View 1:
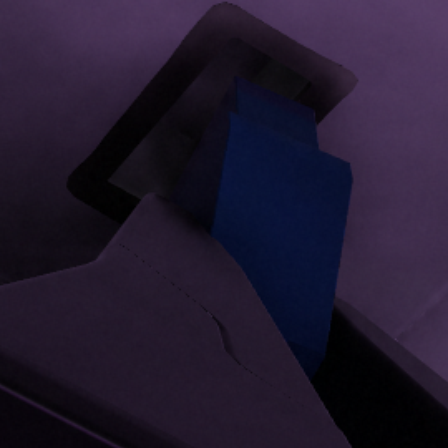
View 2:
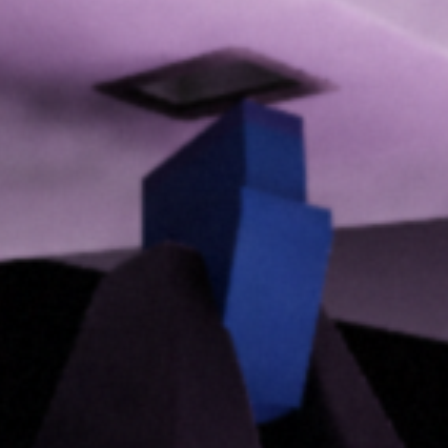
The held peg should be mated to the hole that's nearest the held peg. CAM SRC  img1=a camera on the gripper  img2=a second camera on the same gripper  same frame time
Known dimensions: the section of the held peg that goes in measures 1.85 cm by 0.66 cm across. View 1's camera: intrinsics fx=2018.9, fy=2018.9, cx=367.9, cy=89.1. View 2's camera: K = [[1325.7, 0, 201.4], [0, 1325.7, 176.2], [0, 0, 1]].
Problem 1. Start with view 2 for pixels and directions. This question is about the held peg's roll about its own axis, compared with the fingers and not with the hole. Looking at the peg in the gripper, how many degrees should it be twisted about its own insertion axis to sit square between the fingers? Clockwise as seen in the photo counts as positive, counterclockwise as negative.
8.4°
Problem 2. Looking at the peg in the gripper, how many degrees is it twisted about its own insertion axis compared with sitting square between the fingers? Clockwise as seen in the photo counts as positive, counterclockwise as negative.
-8.4°
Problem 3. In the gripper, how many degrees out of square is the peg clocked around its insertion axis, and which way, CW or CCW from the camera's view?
8.4° CCW
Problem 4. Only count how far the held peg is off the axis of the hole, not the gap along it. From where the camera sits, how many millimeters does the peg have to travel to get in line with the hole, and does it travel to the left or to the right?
1.8 mm, to the left
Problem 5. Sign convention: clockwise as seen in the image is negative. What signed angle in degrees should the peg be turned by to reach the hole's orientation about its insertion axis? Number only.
-7.9
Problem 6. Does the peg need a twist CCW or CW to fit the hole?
It needs a 7.9° twist CW.
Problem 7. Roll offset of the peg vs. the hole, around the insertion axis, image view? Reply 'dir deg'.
ccw 7.9
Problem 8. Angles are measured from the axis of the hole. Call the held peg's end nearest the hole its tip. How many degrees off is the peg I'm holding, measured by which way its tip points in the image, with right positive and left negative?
-8.9°
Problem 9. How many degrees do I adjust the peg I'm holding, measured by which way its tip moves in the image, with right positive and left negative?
8.9°
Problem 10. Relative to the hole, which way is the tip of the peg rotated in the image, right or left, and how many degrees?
Left, 8.9 degrees
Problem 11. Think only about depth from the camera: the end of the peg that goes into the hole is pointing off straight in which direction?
Away from the camera
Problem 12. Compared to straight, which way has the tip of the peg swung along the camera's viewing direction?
Away from the camera
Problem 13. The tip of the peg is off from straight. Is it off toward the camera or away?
away
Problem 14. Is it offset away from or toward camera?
Away
